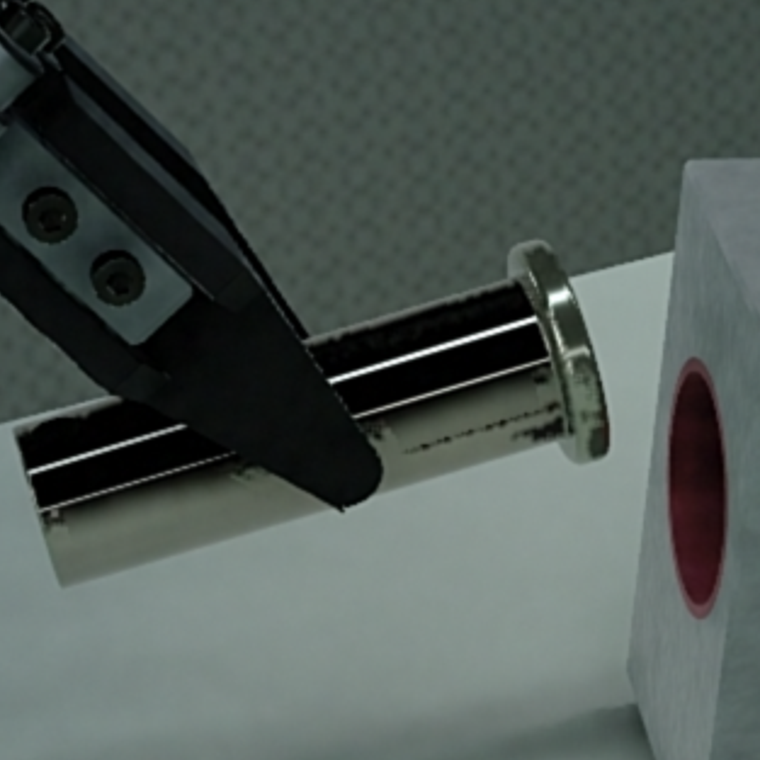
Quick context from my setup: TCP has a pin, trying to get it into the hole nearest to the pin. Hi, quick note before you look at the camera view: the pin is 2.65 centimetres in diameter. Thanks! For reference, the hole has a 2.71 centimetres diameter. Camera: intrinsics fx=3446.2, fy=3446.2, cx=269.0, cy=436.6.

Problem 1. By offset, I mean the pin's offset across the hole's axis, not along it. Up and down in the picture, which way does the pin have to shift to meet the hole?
Down
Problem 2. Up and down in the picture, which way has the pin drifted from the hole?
Up
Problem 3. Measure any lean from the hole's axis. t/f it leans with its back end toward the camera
false
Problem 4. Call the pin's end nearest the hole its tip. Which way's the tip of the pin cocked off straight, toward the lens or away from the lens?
Toward
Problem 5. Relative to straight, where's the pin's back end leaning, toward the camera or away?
It's leaning away from the camera.
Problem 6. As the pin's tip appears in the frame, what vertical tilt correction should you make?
Tip tilted down
